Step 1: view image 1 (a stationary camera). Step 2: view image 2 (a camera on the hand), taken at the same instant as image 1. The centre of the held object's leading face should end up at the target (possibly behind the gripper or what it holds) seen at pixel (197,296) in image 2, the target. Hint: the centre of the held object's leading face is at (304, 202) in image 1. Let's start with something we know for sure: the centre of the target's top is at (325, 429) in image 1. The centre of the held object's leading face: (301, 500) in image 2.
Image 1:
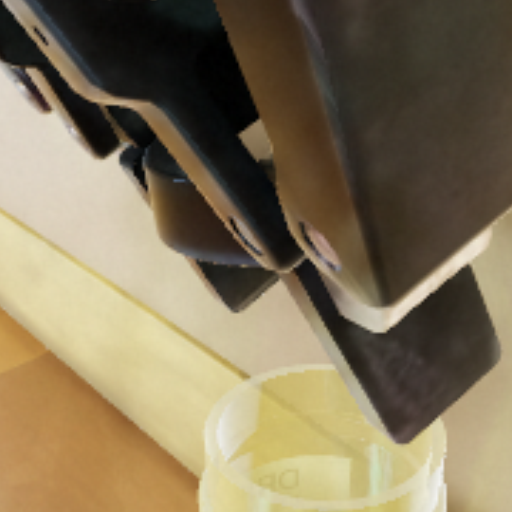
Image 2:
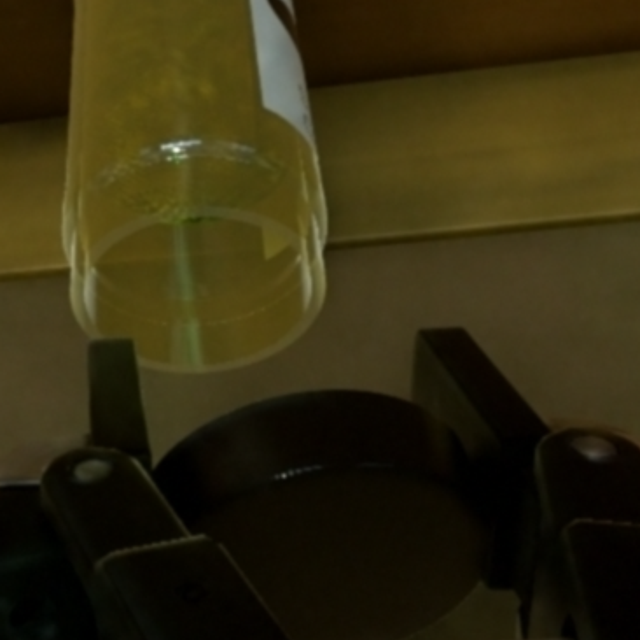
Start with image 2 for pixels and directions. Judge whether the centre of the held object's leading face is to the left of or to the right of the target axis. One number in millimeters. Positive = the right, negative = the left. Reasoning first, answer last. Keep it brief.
Leading end at (301, 500), target at (197, 296)
Gap along the axis ≈ 33.4 mm
Pushed straight on, it lands at (278, 308)
Its miss has a component of 80.5 px to the right
Scale that way ≈ 6.61 px/mm
Offset = 80.5 / 6.61 = 12.2 mm
So: 12.2
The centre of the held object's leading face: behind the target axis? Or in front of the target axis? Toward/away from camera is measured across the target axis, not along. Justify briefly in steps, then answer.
Image 2: leading end at (301, 500), target at (197, 296)
Image 1: leading end at (304, 202), target at (325, 429)
Let g be the gap along the axis, d the offset away from image 2's camera, and s the offset to the right in image 2
s ≈ 12.2 mm
In image 2 it looks 27.8 mm out along the axis: 0.76 g + 0.65 d - 0.03 s = 27.8
In image 1 it looks -5.0 mm across the axis (right is positive): 0.73 d - 0.68 s = -5.0
Solving: g = 33.2 mm, d = 4.5 mm
So: behind
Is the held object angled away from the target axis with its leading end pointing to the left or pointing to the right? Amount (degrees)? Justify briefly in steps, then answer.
Leading end at (301, 500)
10 mm back along its center line: (317, 564)
If it were straight, that would be at (309, 568)
The difference has a component of 8.0 px to the right
At about 7.96 px/mm, that's 8.0 / 7.96 = 1.0 mm
Its rear end leans asin(1.0 / 10) = 6° that way, so its leading end points to the left
So: left, 6 degrees
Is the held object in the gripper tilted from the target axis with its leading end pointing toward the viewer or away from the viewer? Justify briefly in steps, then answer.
Leading end at (301, 500)
10 mm back along its center line: (317, 564)
If it were straight, that would be at (309, 568)
The difference has a component of 3.7 px toward the viewer
At about 3.66 px/mm, that's 3.7 / 3.66 = 1.0 mm
Its rear end leans asin(1.0 / 10) = 6° that way, so its leading end points away from the viewer
So: away
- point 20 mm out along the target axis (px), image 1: (331, 319)
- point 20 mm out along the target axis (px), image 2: (203, 405)
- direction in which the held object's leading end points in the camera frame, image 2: [-0.06, -0.68, 0.73]
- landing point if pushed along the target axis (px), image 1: (298, 385)
